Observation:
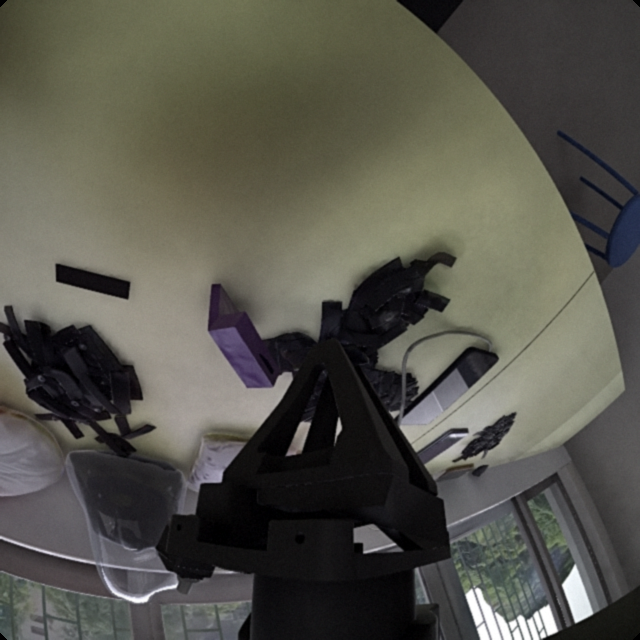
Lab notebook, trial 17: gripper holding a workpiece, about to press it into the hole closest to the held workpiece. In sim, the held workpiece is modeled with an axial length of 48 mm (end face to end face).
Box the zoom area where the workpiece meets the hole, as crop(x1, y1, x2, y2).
crop(210, 260, 410, 460)
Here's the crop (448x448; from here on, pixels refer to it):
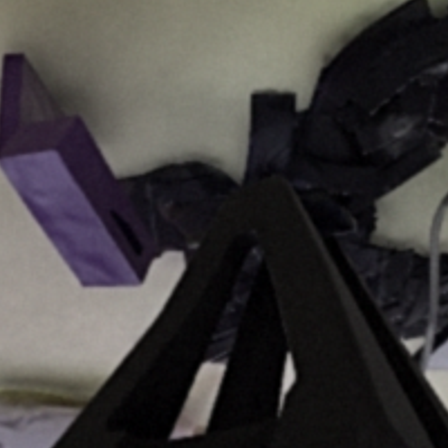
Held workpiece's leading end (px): [172, 226]
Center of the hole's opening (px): [126, 230]
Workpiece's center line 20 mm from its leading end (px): [237, 221]
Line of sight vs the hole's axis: 56°
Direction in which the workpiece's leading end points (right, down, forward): [-0.83, 0.14, 0.55]
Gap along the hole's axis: 13 mm
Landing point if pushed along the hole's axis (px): [128, 229]
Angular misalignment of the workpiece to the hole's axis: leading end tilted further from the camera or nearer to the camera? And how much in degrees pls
Further, 10°
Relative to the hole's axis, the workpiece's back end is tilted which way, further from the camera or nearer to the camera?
Nearer
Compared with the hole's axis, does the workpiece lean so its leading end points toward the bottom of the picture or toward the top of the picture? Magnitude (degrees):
0°
